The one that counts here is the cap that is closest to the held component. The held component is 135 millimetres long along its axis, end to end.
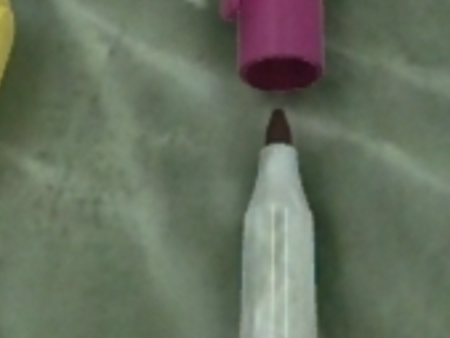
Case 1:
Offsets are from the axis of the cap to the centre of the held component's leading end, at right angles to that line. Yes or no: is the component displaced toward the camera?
Yes

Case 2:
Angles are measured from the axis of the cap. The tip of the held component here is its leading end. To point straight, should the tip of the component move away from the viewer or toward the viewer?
toward

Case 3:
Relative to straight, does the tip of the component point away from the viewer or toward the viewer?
away
